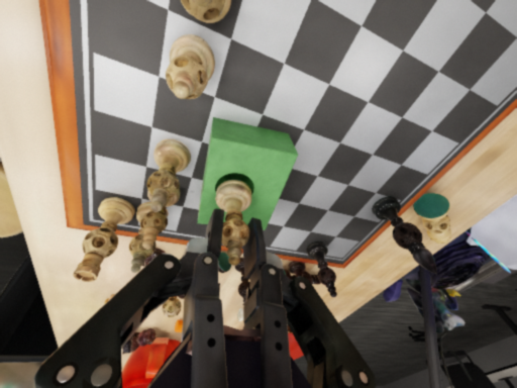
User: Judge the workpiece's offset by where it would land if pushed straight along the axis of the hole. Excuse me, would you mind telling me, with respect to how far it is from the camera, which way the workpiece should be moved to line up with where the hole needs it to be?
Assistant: Nearer the camera
